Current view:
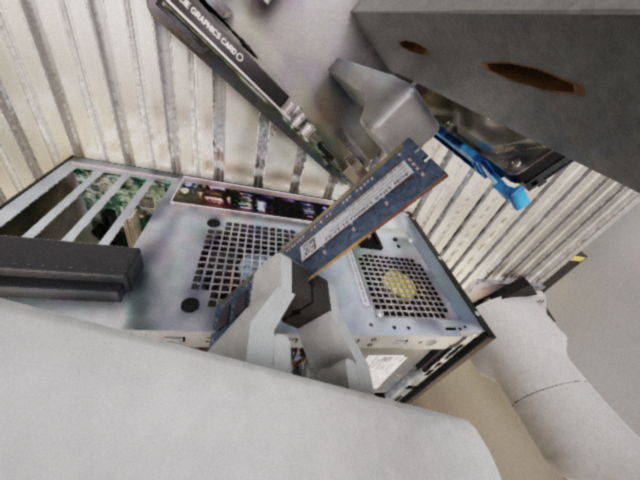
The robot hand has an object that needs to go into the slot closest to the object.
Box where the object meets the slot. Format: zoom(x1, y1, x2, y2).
zoom(240, 0, 630, 390)
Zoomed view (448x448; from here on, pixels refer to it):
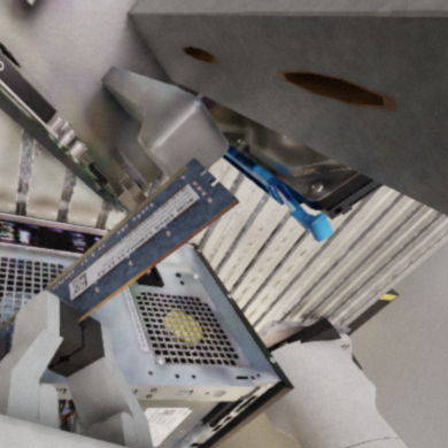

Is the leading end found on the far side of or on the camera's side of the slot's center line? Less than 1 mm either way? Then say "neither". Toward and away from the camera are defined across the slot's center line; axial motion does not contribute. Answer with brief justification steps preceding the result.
Leading end at x=214, y=177, slot at x=325, y=86
Gap along the axis ≈ 31.7 mm
Pushed straight in, it lands at x=320, y=88
Its miss has a component of 5.0 px away from the camera
Scale that way ≈ 2.07 px/mm
Offset = 5.0 / 2.07 = 2.4 mm
So: far side
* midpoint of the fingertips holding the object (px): x=63, y=313
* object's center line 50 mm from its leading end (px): x=94, y=274
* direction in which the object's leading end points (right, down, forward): [0.71, -0.58, -0.40]
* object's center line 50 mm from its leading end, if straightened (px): x=95, y=275
